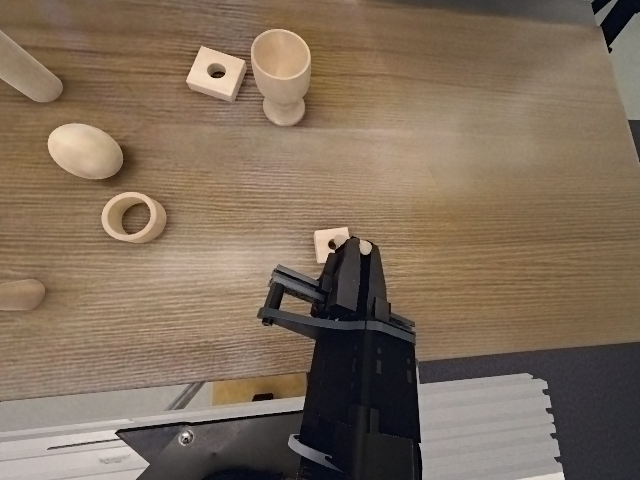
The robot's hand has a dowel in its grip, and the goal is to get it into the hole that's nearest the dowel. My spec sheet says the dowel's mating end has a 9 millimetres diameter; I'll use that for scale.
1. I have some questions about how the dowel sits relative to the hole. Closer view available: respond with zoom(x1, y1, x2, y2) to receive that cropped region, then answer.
zoom(280, 190, 380, 290)
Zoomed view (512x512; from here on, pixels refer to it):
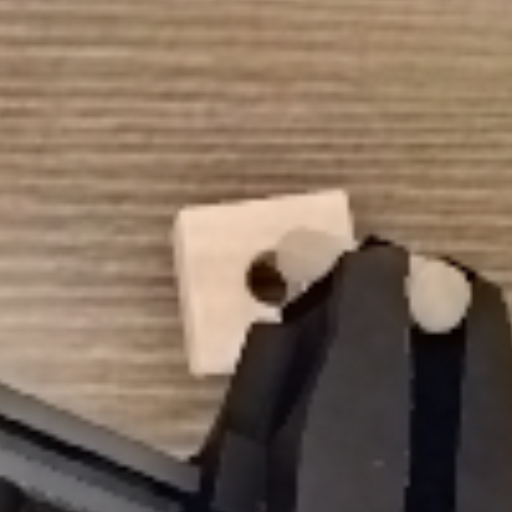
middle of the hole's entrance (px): (275, 277)
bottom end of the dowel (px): (300, 253)
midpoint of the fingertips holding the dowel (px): (382, 299)
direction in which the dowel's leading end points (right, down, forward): [-0.28, -0.10, 0.96]
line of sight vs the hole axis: 12.9°
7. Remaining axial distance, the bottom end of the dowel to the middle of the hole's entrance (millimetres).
Hard to tell from nearly end-on: probably 0 to 11 mm. A side view would help.
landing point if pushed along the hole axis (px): (295, 257)
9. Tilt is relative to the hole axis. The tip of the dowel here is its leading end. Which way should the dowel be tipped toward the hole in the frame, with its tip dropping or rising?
dropping
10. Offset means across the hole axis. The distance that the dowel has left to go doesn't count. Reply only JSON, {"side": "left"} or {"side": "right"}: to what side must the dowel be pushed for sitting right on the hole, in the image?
{"side": "left"}
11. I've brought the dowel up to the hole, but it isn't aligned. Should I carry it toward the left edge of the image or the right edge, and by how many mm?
The left edge, 3.5 mm
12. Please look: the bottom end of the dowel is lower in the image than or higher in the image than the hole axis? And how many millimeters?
higher, 3.5 mm
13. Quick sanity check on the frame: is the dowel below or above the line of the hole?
Above
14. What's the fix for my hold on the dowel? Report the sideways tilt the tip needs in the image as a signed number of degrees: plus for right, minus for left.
9.7°
